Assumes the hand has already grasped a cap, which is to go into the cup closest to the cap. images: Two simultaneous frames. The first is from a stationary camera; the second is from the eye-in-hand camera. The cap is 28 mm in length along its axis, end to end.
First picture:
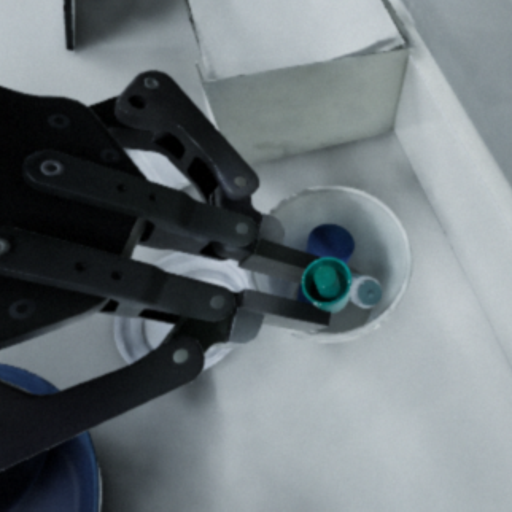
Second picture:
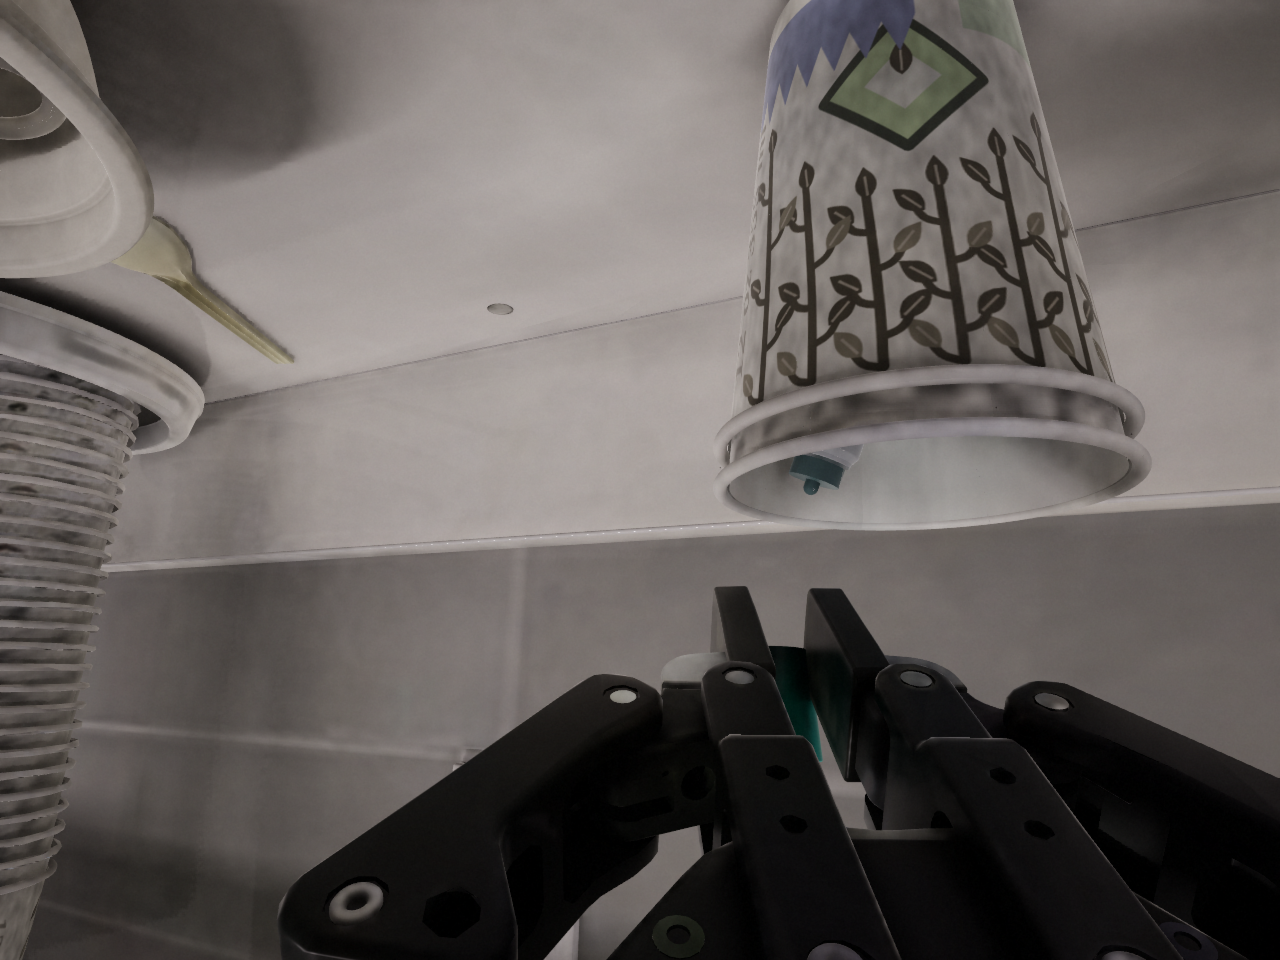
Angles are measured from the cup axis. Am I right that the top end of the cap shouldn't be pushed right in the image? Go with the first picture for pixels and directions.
No
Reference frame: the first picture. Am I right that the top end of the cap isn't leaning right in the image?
Yes
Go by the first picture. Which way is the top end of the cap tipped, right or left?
It's tipped left.
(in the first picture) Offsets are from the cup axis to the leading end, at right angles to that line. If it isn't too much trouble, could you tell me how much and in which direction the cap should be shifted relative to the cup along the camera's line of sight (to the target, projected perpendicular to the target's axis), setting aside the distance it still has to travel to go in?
31 mm away from the camera
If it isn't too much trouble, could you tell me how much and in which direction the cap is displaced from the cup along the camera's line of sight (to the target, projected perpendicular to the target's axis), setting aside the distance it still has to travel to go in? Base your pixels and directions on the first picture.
31 mm toward the camera
